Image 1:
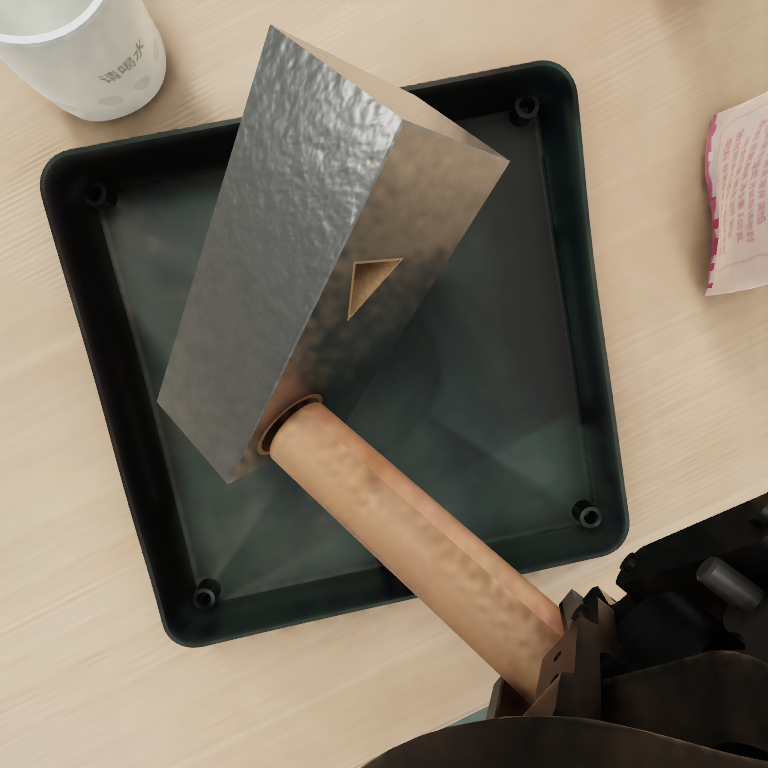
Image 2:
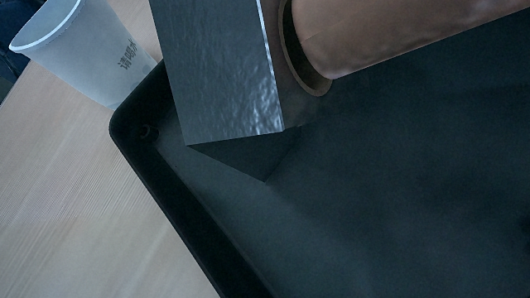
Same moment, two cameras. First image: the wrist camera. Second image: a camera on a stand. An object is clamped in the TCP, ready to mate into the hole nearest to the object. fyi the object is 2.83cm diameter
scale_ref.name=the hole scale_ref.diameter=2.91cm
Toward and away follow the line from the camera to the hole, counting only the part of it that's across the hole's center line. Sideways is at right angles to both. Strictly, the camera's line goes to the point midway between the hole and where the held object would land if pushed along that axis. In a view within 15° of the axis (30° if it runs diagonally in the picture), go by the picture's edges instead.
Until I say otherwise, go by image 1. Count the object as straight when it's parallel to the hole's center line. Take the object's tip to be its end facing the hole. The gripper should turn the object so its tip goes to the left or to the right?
So the tip goes to the right.
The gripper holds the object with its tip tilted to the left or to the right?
The tip is tilted to the left.
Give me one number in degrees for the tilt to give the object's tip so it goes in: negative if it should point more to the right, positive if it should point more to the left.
-4°
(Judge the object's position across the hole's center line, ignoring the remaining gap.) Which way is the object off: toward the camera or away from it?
Toward the camera, 2.0 mm.
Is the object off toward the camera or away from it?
toward
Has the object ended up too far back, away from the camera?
No
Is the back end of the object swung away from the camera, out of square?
No
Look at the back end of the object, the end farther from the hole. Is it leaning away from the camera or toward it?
Toward it
